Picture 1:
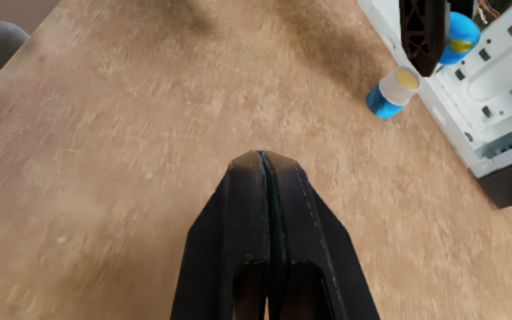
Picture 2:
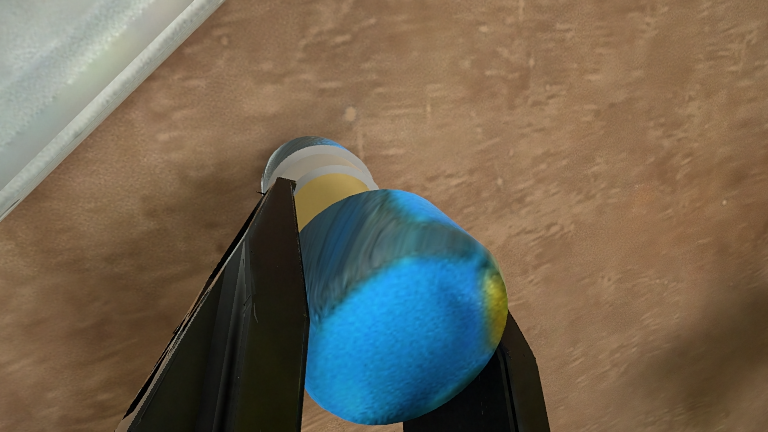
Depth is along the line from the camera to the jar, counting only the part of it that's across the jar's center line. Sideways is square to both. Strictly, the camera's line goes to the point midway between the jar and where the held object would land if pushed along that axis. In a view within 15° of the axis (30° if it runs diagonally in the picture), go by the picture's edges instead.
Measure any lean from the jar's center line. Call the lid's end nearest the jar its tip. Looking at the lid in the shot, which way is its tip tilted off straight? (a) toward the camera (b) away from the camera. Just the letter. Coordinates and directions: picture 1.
b

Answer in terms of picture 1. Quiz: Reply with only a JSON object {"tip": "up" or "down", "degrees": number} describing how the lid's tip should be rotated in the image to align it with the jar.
{"tip": "up", "degrees": 5}

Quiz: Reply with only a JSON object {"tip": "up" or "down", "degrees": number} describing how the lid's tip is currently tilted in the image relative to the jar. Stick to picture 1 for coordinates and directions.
{"tip": "down", "degrees": 5}
